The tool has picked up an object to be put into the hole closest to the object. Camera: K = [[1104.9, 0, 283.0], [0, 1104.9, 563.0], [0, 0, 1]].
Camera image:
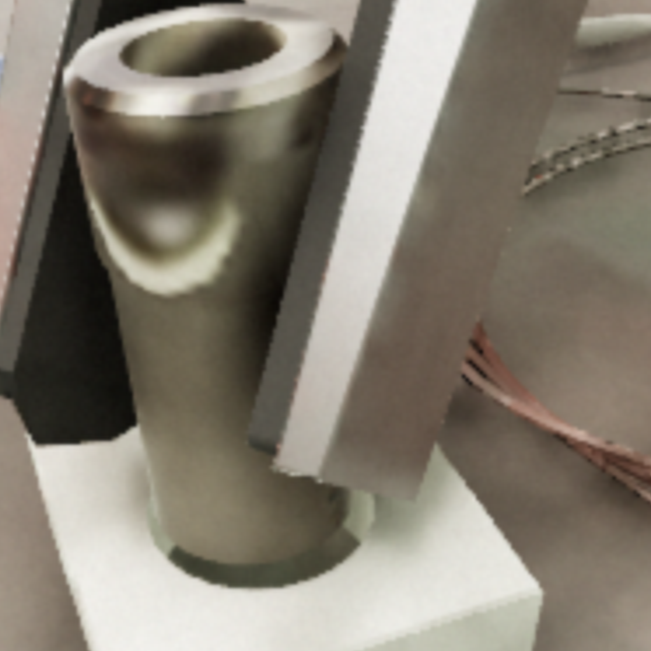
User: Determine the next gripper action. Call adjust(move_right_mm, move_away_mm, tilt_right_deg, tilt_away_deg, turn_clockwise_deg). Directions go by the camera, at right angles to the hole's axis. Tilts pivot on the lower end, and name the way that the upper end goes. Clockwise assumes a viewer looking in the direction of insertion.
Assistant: adjust(0.5, -0.1, 2, -4, 0)

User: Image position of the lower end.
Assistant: (254, 496)

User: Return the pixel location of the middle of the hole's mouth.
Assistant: (260, 506)

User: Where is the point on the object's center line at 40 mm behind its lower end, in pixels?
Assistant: (204, 100)

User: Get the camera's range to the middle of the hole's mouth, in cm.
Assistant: 11.4 cm

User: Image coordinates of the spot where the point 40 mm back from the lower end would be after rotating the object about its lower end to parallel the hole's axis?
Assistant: (223, 113)

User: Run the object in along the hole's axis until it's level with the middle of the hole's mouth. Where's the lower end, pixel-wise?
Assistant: (255, 505)
